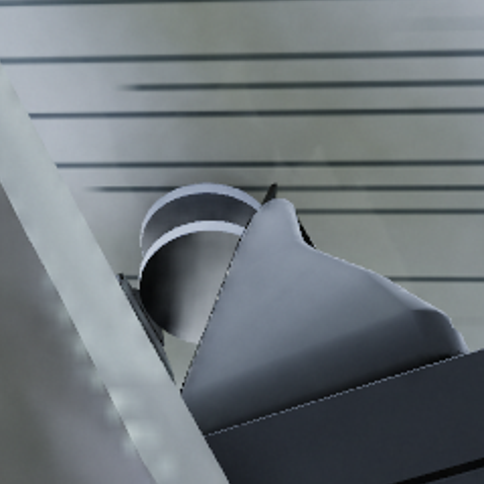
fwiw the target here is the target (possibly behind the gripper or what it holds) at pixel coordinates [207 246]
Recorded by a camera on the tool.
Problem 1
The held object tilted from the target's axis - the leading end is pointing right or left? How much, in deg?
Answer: 0°
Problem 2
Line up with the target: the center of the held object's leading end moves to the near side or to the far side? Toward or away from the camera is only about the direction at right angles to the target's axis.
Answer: Far side
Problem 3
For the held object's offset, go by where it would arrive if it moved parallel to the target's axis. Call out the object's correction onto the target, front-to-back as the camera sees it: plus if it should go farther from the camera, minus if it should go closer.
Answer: +2.4 mm
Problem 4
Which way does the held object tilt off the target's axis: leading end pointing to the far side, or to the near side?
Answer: Far side
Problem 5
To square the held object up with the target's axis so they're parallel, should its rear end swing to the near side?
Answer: No
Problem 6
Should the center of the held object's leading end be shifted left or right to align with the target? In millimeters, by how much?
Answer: 0.6 mm left
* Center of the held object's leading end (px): [210, 276]
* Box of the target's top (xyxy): [140, 192, 274, 295]
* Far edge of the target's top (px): [206, 296]
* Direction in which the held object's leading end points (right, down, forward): [0.07, -0.56, 0.83]
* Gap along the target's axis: 9.7 mm
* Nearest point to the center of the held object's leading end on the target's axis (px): [206, 289]
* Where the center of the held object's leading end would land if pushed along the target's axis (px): [211, 233]
